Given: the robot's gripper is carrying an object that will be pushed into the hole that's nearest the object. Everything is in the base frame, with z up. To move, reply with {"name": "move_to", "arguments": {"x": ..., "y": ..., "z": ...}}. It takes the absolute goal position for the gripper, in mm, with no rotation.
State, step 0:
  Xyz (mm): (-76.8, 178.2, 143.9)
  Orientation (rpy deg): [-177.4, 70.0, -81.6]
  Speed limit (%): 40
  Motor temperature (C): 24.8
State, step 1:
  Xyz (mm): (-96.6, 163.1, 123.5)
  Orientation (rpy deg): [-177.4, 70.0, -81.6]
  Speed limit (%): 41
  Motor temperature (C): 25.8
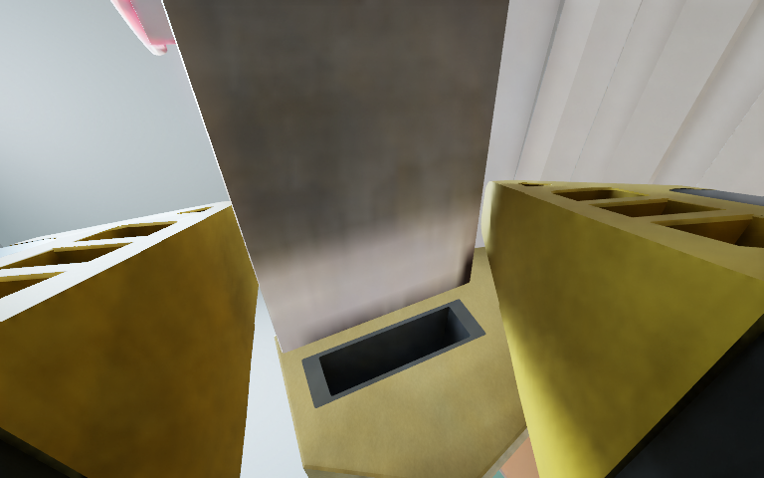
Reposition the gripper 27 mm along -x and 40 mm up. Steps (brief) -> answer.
Now at (-96.6, 163.1, 123.5)
Move by (-27.0, 0.0, 40.0)
x: -96.6 - 27.0 = -123.6
y: 163.1 + 0.0 = 163.1
z: 123.5 + 40.0 = 163.5
So: {"name": "move_to", "arguments": {"x": -123.6, "y": 163.1, "z": 163.5}}
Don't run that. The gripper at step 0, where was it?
(-76.8, 178.2, 143.9)
